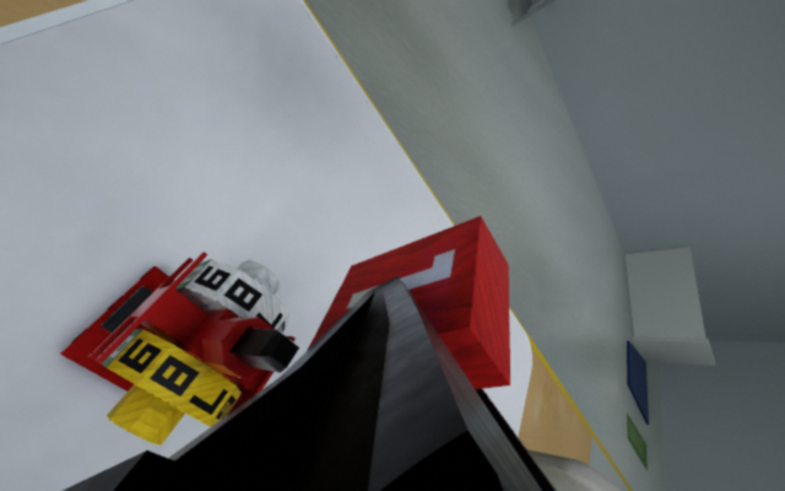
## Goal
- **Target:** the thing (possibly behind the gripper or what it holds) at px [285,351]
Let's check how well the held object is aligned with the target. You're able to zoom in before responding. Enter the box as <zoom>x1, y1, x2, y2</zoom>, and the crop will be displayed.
<zoom>220, 200, 490, 470</zoom>
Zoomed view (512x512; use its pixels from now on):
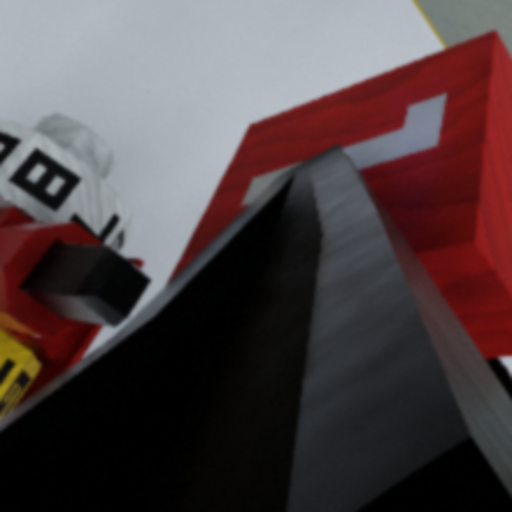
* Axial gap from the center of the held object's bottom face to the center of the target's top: 37.6 mm
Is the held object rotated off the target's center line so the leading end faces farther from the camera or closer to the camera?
Closer
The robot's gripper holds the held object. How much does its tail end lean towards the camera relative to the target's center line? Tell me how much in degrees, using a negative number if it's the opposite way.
-9
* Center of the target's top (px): (125,287)
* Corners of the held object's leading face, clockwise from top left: (249,123), (307,194), (234,390), (150,312)
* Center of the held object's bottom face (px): (242,243)
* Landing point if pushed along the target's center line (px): (127,240)
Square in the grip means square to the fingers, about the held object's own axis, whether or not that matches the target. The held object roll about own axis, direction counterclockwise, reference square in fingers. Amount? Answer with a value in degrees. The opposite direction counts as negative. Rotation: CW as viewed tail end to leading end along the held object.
+1
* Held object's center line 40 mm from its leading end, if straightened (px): (446,247)
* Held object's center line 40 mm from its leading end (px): (463,183)
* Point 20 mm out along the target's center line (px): (181,293)
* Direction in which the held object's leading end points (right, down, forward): [-0.80, 0.32, 0.50]
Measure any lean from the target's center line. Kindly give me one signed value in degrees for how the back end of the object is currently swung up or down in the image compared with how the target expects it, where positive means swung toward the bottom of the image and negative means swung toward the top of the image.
-13°
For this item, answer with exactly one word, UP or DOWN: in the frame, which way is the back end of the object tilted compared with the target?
UP
